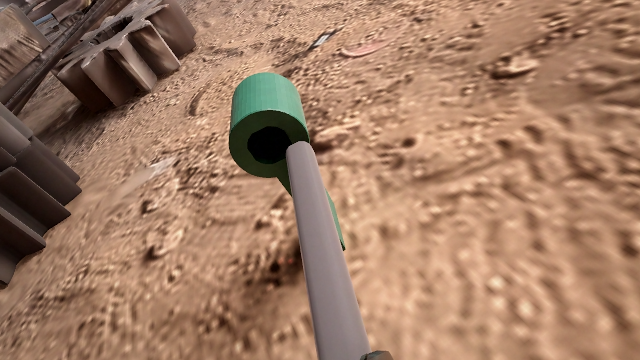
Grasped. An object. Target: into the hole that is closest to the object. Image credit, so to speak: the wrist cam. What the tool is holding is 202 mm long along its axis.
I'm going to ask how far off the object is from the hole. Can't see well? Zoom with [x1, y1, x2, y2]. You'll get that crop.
[210, 70, 400, 260]
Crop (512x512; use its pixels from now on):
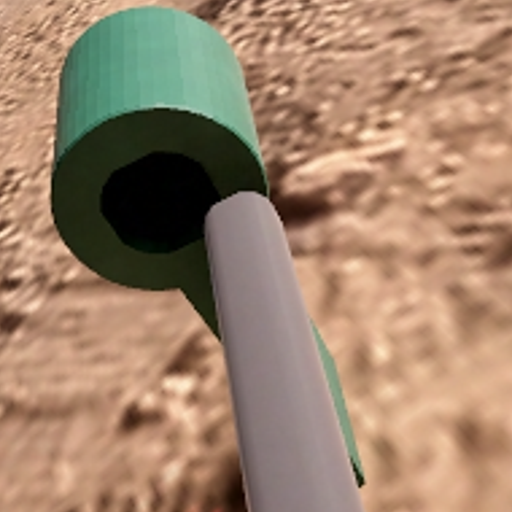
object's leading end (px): (243, 226)
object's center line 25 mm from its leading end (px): (267, 335)
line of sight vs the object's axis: 29 degrees
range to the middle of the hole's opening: 14.7 cm
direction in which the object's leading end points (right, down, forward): [-0.15, -0.53, 0.84]
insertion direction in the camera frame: [-0.14, -0.59, 0.79]
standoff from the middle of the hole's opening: 9.2 mm
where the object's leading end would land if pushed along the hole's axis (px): (236, 189)

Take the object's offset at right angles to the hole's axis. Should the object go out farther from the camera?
Yes

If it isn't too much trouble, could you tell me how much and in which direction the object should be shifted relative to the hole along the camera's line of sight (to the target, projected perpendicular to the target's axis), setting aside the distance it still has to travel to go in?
1.0 mm away from the camera

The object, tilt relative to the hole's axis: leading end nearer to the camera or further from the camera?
further

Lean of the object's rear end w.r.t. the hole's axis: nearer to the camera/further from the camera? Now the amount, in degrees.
5 degrees nearer
